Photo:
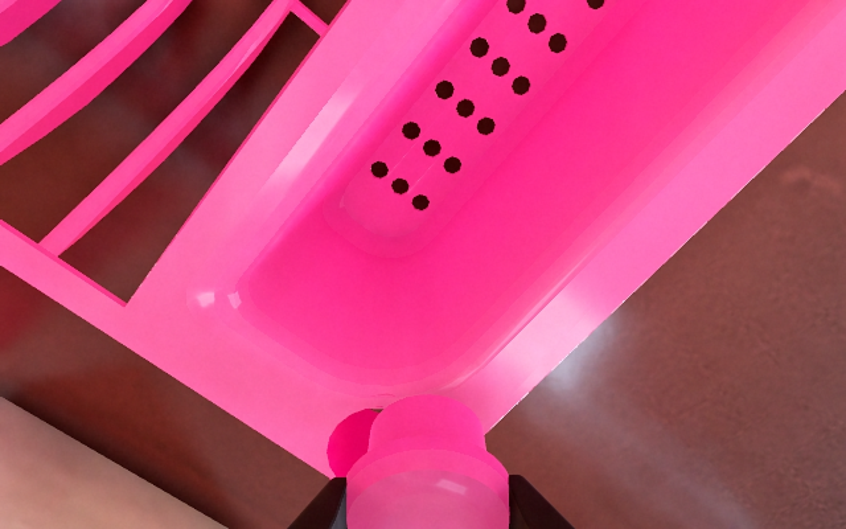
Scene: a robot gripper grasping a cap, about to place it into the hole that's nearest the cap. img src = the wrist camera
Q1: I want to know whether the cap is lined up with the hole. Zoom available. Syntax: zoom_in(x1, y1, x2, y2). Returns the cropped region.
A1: zoom_in(250, 219, 560, 529)
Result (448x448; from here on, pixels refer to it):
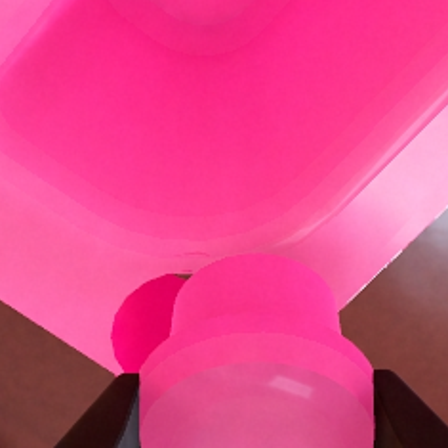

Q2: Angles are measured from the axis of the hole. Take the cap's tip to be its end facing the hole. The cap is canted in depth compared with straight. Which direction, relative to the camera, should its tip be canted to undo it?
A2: Away from the camera

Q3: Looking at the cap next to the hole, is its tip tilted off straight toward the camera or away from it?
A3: Its tip is tilted off toward the camera.

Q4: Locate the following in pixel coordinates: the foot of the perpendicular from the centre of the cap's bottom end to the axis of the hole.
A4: (192, 369)

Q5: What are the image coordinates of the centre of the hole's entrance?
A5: (195, 339)

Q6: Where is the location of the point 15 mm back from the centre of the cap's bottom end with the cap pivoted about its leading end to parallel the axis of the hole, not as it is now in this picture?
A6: (256, 394)

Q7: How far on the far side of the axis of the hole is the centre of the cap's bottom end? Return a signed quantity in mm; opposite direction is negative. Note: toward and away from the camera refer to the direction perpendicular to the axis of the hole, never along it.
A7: -9.0

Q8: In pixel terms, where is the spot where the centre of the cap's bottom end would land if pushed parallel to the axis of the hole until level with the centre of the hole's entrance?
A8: (255, 288)

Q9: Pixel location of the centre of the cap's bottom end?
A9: (255, 316)
